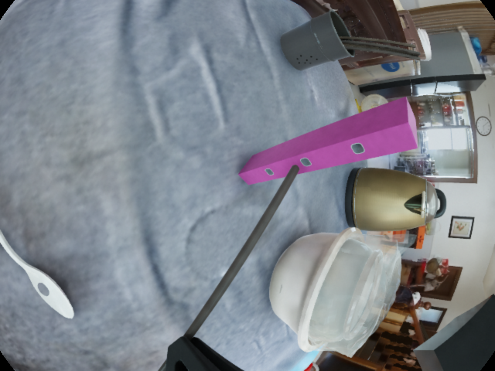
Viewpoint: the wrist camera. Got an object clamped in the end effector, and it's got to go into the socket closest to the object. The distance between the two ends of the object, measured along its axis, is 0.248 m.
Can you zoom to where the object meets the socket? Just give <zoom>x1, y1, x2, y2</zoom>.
<zoom>260, 130, 360, 230</zoom>
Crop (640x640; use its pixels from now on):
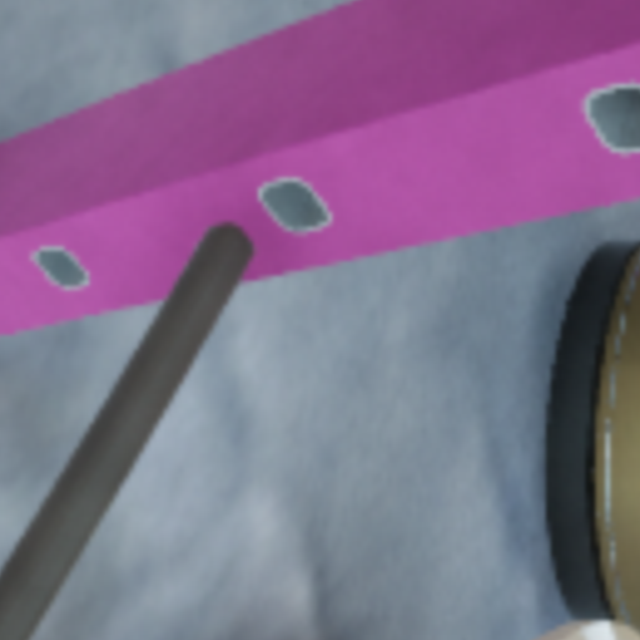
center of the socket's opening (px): [294, 205]
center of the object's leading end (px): [233, 237]
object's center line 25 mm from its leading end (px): [141, 396]
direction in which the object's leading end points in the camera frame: [0.52, -0.74, 0.43]
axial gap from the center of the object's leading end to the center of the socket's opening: 7.2 mm
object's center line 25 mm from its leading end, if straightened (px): [139, 394]
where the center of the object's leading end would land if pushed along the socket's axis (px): [256, 197]

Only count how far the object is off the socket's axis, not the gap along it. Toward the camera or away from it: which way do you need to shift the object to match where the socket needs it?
Toward

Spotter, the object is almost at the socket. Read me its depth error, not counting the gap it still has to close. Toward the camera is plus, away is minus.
-2.2 mm

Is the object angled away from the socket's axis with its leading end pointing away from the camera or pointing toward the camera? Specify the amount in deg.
0°
